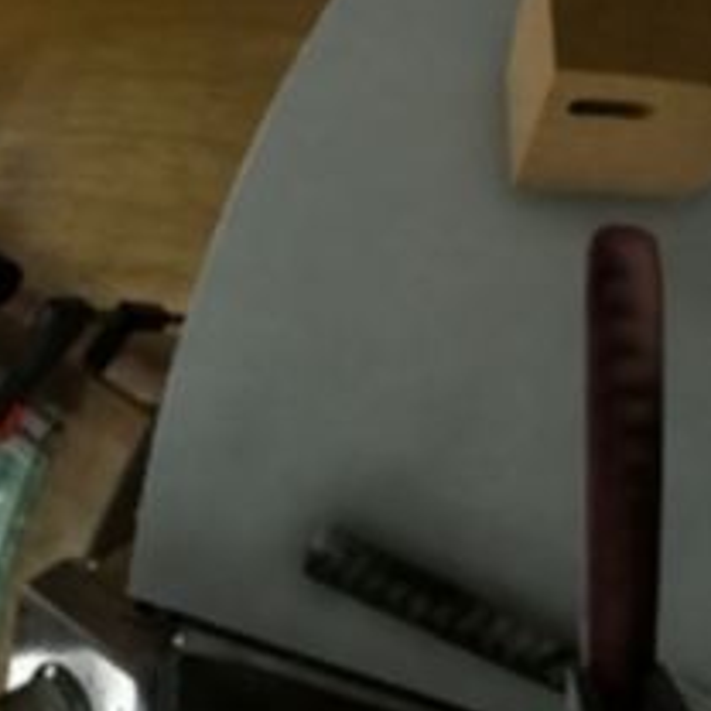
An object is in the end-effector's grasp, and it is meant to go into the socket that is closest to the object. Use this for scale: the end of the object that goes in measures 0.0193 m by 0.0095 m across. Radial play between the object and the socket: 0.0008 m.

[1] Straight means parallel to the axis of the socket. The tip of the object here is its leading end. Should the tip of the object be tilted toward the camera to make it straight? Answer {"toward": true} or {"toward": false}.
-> {"toward": true}
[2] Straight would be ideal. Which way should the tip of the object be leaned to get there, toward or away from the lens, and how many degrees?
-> Toward the lens, 5°
